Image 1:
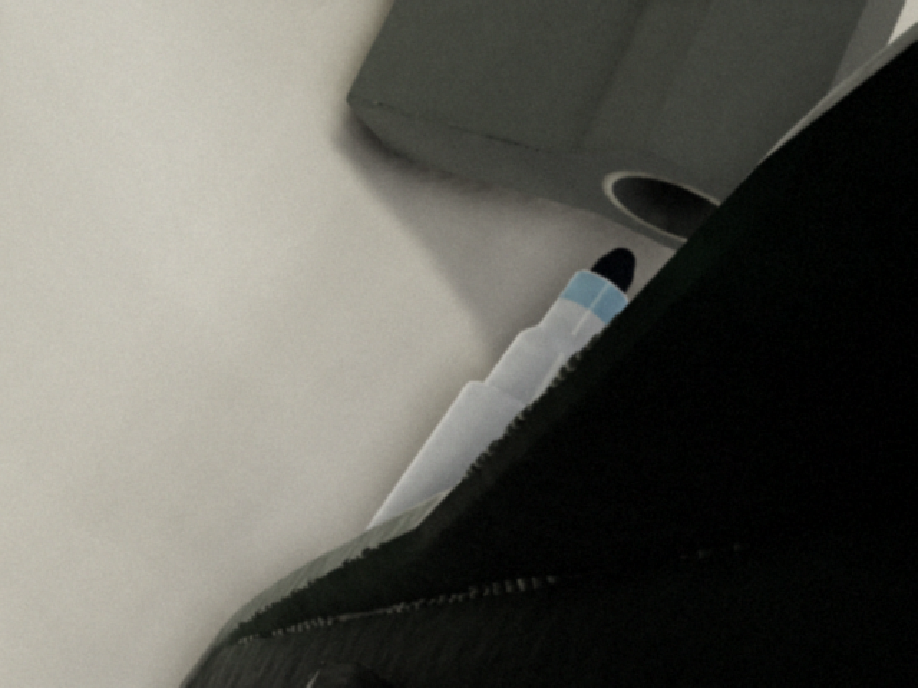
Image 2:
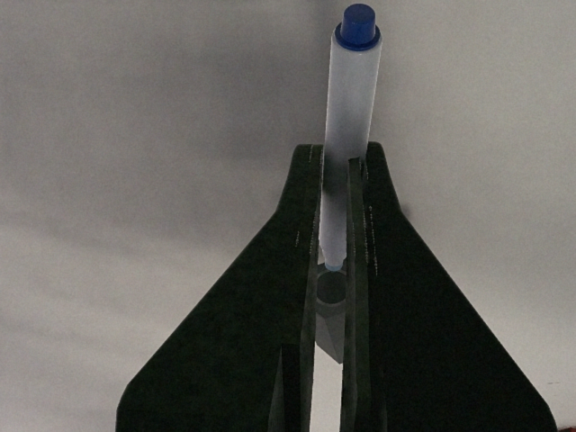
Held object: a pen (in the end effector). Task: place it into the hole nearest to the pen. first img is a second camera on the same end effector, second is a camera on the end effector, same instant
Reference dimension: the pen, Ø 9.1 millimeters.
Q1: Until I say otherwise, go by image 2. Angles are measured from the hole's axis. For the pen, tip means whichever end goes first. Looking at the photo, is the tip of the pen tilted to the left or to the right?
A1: To the left.
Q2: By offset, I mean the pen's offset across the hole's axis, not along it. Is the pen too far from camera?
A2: Yes
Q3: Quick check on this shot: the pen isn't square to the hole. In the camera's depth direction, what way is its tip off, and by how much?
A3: Away from the camera, 3°
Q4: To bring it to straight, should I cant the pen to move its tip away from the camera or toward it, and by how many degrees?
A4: Tip toward the camera, 3°
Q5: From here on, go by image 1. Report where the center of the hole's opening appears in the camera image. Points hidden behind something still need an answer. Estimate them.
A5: [675, 211]
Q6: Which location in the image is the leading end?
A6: [628, 251]
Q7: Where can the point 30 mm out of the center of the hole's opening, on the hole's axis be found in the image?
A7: [516, 567]
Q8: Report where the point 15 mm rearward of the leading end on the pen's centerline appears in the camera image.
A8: [525, 402]
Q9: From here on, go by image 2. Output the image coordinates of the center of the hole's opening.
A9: [332, 287]
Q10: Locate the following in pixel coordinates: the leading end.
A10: [332, 270]
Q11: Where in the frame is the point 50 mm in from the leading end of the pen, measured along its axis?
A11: [344, 161]
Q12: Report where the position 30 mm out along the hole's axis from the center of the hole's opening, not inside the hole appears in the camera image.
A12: [316, 231]
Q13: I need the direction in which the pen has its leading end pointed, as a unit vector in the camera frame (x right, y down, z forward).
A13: [0.01, 0.55, 0.83]
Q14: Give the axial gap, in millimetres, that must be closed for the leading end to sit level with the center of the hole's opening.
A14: 4 mm
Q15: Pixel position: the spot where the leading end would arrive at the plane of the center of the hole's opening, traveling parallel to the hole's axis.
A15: [334, 276]
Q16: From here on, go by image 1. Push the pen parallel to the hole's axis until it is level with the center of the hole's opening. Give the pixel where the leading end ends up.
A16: [645, 212]
